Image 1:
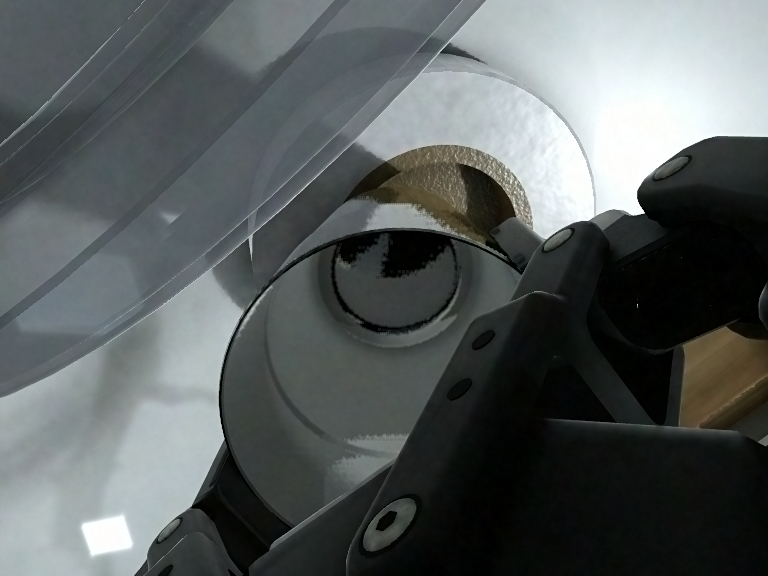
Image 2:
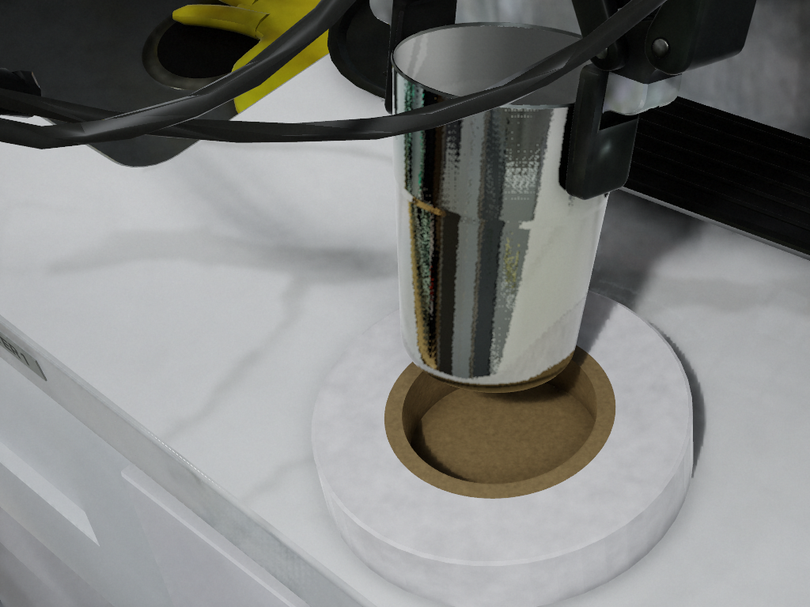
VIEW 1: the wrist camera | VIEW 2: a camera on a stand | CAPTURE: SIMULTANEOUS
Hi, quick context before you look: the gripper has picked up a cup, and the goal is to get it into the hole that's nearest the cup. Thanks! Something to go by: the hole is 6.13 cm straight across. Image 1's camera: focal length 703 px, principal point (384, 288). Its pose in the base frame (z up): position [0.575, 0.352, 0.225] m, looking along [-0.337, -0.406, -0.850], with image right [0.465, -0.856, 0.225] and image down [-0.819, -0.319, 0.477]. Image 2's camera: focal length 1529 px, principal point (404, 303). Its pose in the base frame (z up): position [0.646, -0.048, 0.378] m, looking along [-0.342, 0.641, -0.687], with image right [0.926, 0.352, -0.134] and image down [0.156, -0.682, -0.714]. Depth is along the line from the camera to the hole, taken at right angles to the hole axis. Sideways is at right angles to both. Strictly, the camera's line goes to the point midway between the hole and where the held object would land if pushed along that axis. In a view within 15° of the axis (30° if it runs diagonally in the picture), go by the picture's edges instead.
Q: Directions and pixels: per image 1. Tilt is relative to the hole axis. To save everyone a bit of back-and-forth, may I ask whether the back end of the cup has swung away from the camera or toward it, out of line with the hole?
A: Toward

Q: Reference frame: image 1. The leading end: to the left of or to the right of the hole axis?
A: Left

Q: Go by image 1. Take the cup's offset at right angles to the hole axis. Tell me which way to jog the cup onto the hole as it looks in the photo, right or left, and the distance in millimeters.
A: Right, 13.5 millimeters

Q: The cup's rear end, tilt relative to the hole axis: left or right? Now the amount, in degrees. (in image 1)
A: Left, 6 degrees

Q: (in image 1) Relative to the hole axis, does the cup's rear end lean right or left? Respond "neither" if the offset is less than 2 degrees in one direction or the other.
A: Left
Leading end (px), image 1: (395, 267)
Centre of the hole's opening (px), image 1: (432, 249)
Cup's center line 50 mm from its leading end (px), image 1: (398, 322)
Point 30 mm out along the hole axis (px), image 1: (461, 292)
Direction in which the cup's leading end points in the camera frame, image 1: [0.00, -0.30, 0.95]
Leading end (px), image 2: (486, 355)
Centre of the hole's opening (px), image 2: (498, 408)
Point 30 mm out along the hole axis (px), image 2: (489, 341)
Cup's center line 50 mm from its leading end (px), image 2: (497, 213)
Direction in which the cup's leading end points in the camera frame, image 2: [-0.04, 0.87, 0.50]
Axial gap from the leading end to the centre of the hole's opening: 8.9 mm
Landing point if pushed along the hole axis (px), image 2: (489, 374)
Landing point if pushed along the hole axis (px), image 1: (388, 255)

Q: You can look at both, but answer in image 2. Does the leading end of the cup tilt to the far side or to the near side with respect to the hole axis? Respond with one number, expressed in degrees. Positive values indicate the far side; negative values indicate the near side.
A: -14
